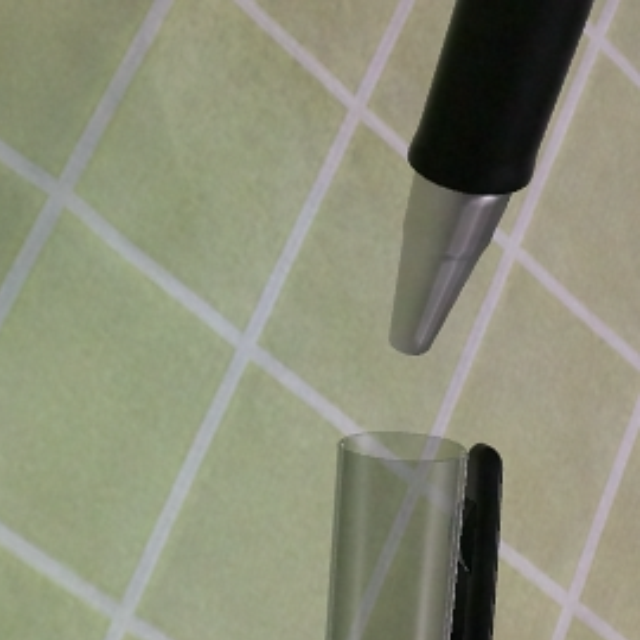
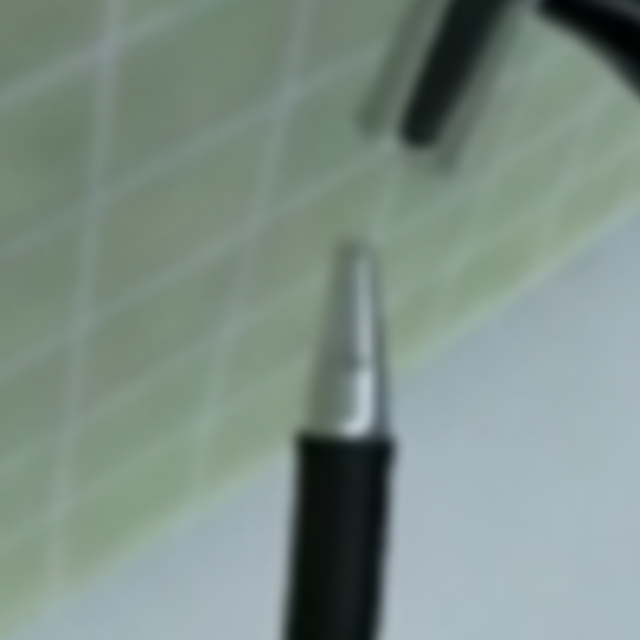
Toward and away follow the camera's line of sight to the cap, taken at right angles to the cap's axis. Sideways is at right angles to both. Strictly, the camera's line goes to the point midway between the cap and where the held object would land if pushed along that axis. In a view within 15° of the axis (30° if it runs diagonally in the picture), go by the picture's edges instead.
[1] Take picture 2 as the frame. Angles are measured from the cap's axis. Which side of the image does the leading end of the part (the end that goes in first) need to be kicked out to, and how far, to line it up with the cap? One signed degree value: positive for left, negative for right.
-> -25°
